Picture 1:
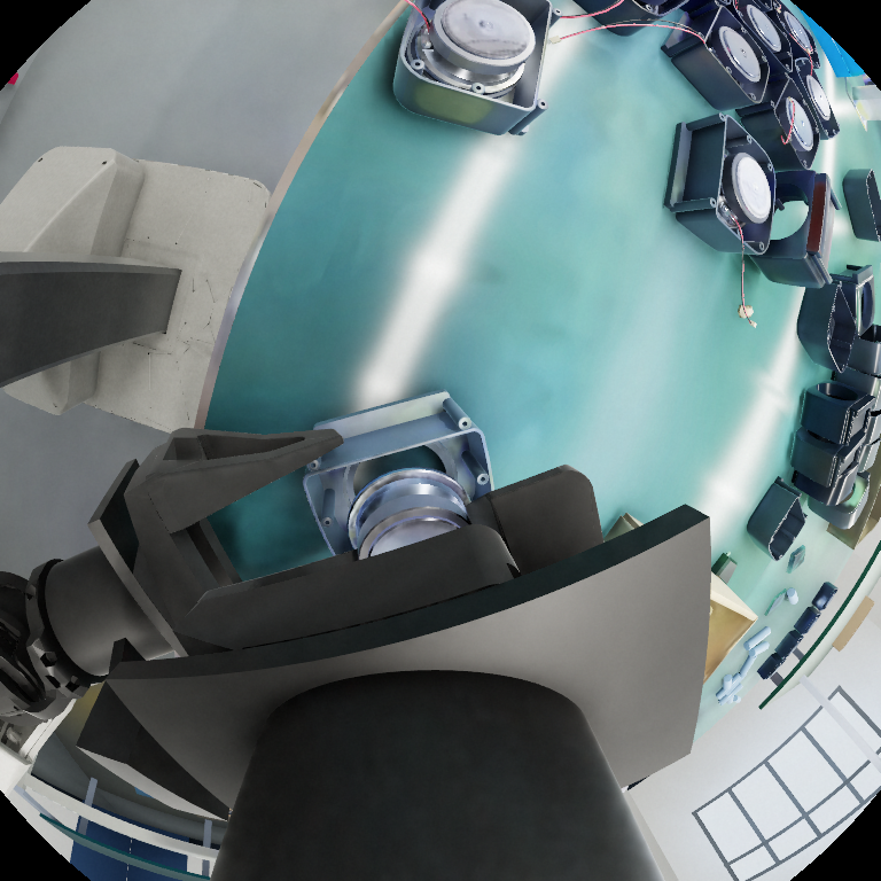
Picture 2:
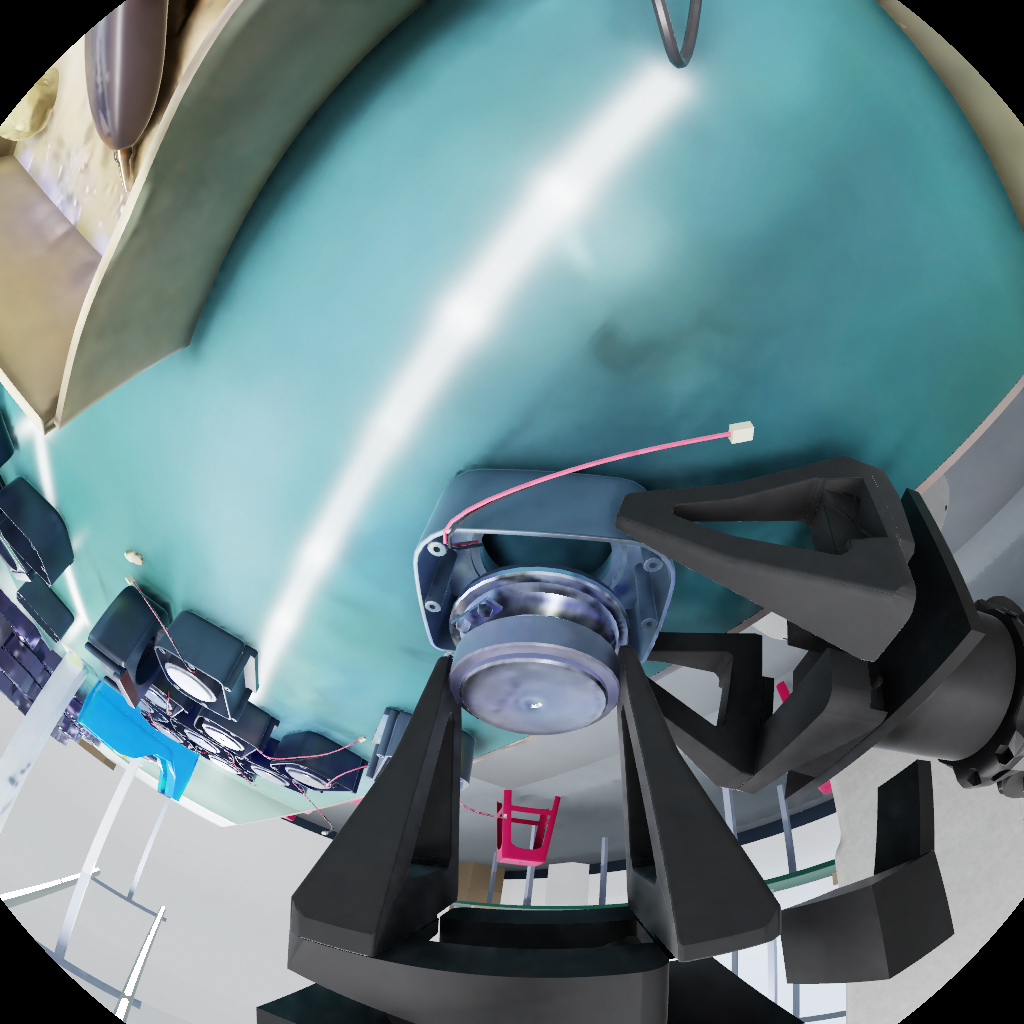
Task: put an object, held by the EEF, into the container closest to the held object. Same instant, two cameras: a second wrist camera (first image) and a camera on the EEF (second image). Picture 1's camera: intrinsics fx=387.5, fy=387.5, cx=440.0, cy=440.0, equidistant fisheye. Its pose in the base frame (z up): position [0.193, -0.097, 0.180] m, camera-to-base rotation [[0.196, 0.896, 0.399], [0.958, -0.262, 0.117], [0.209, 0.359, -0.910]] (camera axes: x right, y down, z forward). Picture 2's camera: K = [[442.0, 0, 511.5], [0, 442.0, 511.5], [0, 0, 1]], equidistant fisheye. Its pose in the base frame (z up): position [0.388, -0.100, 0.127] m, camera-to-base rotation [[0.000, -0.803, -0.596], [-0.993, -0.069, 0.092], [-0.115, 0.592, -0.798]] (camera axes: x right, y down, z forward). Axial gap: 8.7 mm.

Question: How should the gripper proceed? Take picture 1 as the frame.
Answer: It's lined up and straight, so guide it straight in.
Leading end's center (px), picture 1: [410, 521]
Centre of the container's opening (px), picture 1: [407, 510]
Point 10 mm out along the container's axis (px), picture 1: [411, 523]
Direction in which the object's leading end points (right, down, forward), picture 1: [-0.21, -0.39, 0.90]
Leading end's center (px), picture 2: [539, 628]
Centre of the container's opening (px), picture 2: [541, 607]
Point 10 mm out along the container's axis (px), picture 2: [538, 632]
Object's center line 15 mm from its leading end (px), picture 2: [535, 669]
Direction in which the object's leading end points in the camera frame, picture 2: [0.11, -0.56, 0.82]
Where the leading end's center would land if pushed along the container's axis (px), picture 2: [541, 607]
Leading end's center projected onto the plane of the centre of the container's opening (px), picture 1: [407, 511]
